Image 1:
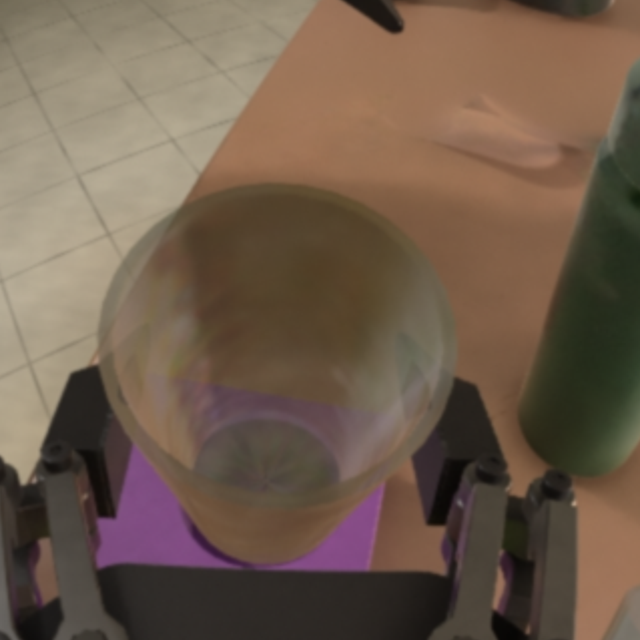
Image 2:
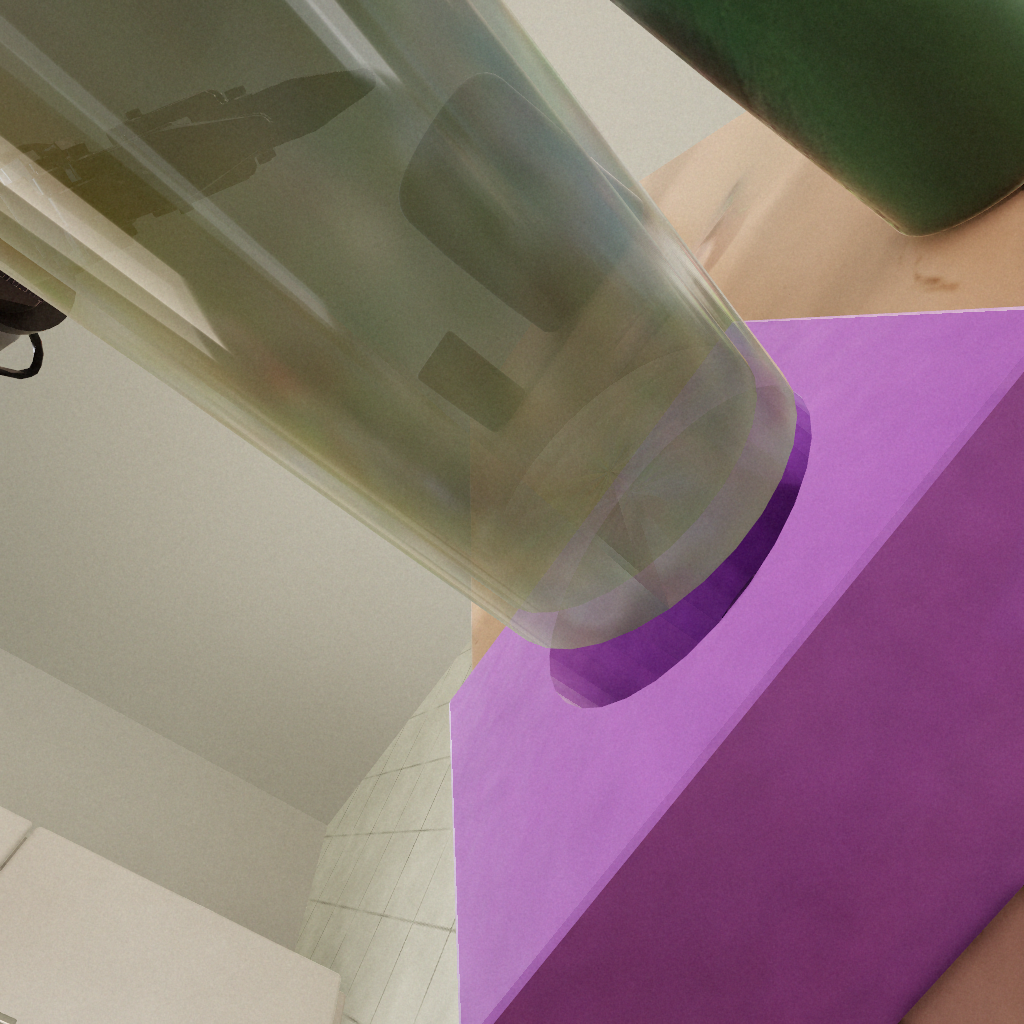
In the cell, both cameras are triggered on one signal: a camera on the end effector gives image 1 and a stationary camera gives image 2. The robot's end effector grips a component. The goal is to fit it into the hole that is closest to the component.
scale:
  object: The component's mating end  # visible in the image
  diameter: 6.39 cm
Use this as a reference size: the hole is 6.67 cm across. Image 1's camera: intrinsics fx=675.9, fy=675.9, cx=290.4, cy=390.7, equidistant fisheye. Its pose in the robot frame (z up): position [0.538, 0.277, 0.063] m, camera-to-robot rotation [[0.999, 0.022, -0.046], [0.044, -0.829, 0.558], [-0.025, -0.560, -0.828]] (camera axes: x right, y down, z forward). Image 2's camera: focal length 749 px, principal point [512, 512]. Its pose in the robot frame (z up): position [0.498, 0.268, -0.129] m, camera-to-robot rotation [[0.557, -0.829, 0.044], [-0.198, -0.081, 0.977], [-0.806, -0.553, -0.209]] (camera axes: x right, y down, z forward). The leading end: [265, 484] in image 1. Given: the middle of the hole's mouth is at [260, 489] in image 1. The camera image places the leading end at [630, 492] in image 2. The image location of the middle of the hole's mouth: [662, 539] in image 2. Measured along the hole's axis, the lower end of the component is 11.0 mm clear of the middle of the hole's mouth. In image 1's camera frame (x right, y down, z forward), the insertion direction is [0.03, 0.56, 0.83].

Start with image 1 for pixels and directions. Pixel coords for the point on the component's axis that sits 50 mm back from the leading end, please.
[268, 448]

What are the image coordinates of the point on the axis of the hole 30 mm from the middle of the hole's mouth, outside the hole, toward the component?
[255, 453]

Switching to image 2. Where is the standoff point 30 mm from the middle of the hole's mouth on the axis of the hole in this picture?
[528, 443]

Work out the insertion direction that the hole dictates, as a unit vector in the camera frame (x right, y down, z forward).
[0.81, 0.55, 0.21]

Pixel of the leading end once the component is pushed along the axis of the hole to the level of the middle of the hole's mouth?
[678, 527]

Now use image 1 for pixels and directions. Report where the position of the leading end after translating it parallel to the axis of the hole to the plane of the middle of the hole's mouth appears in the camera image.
[267, 496]

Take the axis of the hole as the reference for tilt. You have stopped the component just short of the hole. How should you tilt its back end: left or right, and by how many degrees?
Left, 3°

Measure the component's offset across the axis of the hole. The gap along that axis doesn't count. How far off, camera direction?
3.4 mm too close to the camera.

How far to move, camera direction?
3.4 mm away from the camera.

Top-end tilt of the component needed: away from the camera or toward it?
The top end needs tilting 13° away from the camera.

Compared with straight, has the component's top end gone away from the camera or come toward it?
Toward
